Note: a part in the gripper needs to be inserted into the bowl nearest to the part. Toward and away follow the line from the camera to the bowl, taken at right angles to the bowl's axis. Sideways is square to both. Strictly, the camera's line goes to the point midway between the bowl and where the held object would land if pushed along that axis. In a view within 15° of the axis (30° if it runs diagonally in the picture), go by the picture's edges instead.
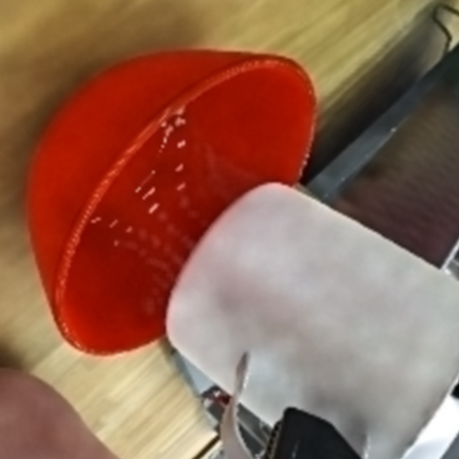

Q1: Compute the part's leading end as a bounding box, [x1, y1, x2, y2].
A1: [162, 181, 284, 342]

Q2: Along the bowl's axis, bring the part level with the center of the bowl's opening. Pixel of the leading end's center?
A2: [213, 253]

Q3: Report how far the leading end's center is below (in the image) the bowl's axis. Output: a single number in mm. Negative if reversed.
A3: +6

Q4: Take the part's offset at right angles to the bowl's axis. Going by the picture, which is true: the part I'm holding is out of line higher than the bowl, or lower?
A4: lower

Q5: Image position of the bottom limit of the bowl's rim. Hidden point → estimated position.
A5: [99, 350]

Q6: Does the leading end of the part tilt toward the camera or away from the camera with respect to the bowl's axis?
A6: away

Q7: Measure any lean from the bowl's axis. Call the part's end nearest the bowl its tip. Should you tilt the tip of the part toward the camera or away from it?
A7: toward

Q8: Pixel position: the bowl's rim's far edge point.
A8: [243, 258]

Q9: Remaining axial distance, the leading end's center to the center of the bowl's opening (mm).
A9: 7 mm

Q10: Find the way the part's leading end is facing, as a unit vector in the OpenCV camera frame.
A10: [-0.74, -0.47, 0.48]

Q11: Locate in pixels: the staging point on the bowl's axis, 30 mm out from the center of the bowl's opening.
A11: [277, 282]

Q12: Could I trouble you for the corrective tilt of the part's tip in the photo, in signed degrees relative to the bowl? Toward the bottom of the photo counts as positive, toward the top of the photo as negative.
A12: -5°

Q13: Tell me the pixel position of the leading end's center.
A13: [229, 265]

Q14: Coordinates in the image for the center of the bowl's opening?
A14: [203, 222]

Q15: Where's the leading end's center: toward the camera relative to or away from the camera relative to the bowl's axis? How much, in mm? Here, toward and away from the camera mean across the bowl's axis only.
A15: away, 23 mm

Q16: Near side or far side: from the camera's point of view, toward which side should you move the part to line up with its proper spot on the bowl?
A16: Near side

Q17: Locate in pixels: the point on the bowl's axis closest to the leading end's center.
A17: [221, 236]
